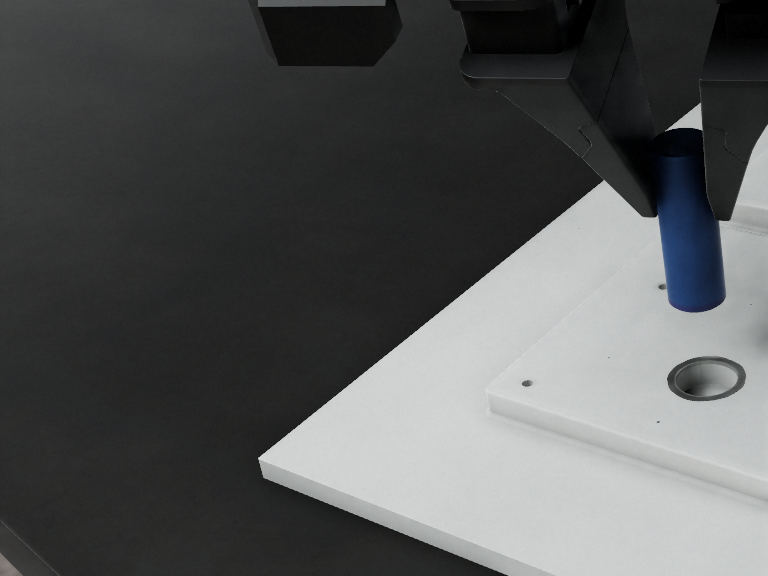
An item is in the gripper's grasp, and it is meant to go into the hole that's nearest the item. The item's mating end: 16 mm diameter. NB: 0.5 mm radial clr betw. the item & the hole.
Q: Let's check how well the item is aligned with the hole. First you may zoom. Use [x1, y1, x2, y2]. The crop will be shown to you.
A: [398, 130, 768, 500]
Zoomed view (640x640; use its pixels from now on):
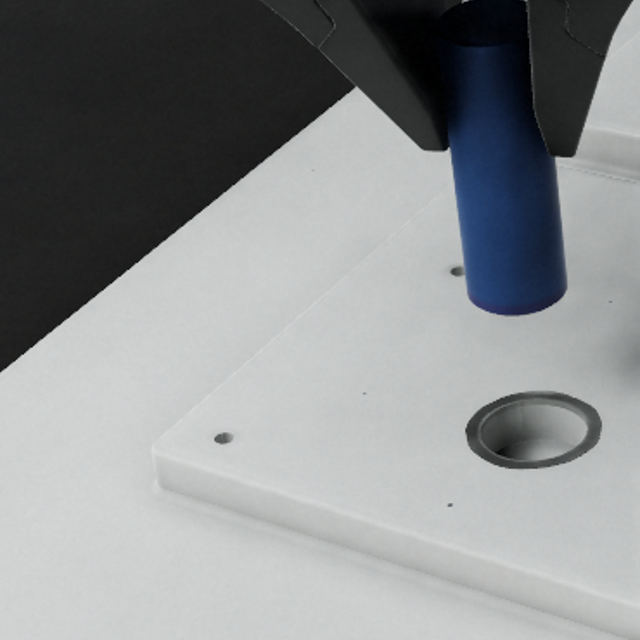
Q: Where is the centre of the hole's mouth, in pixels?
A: [533, 430]
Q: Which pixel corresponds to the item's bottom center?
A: [517, 290]
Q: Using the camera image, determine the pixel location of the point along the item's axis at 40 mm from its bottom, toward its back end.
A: [495, 72]
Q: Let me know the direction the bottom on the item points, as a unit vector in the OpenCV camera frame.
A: [0.18, 0.84, 0.52]
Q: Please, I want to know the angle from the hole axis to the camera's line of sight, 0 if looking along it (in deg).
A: 55°
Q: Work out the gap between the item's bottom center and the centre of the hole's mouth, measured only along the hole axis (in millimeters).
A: 22 mm
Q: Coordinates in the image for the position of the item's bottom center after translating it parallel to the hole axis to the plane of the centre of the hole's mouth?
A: [528, 403]
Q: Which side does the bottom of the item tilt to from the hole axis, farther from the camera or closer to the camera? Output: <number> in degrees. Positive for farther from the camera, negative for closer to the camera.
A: 1
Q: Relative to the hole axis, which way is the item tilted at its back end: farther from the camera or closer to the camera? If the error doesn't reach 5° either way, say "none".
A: none
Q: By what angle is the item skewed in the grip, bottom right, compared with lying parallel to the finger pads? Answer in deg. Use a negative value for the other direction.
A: 1
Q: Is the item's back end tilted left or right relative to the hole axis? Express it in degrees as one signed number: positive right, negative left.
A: 0
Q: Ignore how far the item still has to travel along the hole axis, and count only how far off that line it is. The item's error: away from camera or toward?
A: Away from the camera.
